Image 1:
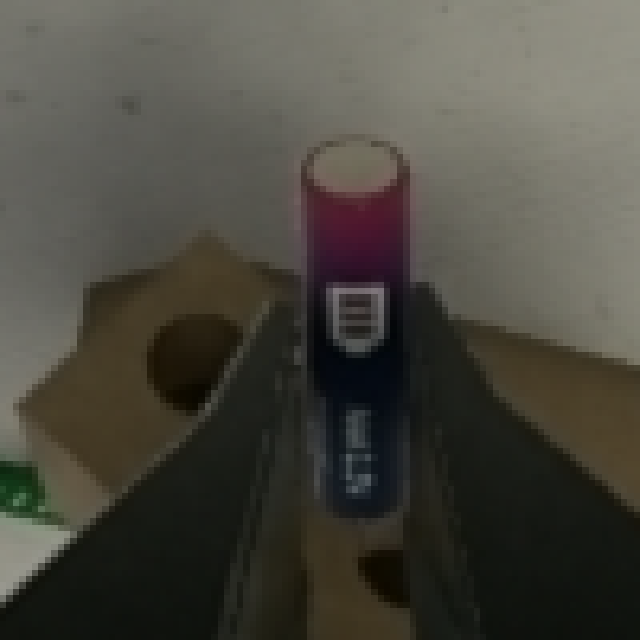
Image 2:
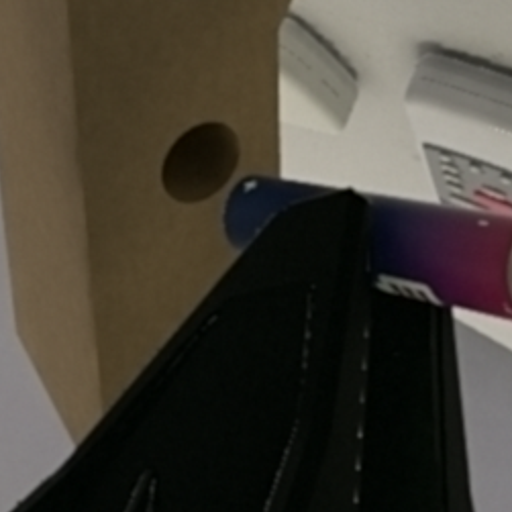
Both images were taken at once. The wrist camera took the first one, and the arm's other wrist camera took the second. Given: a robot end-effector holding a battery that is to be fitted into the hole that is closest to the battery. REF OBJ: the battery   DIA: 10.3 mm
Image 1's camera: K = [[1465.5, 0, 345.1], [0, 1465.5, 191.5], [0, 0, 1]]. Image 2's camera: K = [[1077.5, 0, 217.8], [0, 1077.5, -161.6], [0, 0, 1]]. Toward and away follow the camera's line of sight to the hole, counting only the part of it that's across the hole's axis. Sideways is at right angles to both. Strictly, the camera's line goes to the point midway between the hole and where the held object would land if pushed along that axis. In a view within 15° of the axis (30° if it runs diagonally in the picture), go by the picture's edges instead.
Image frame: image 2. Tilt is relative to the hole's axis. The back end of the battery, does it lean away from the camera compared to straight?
No
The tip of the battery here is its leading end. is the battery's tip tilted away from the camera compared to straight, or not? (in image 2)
yes
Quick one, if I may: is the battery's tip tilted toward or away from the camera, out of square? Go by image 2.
Away
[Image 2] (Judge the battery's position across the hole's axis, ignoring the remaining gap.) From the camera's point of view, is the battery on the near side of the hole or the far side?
The near side.
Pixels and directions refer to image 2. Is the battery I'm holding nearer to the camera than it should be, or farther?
It's nearer than it should be.
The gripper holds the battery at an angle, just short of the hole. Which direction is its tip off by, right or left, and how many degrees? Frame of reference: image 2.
Left, 23 degrees
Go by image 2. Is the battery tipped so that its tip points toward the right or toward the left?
Its tip points toward the left.
